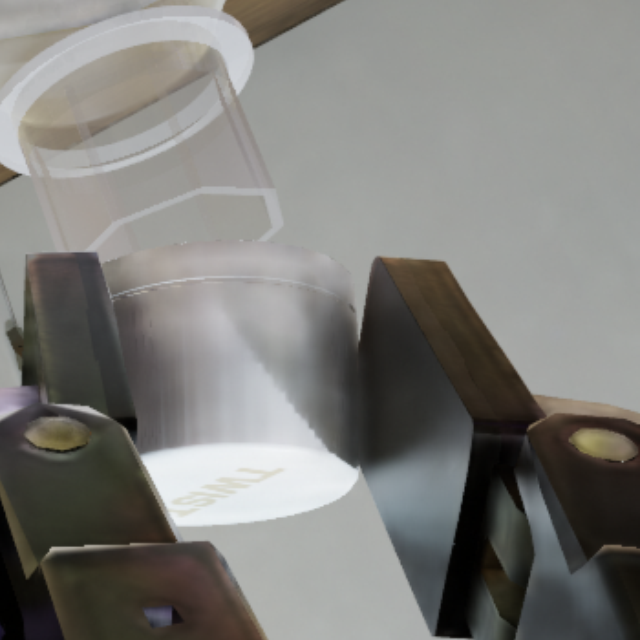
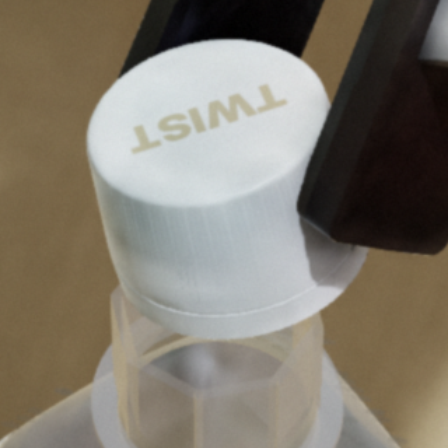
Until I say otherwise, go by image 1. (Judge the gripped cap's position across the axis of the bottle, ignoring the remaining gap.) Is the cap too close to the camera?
Yes.
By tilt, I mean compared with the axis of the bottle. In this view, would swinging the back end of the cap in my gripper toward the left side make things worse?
Yes
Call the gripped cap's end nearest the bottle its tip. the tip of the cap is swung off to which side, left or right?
right
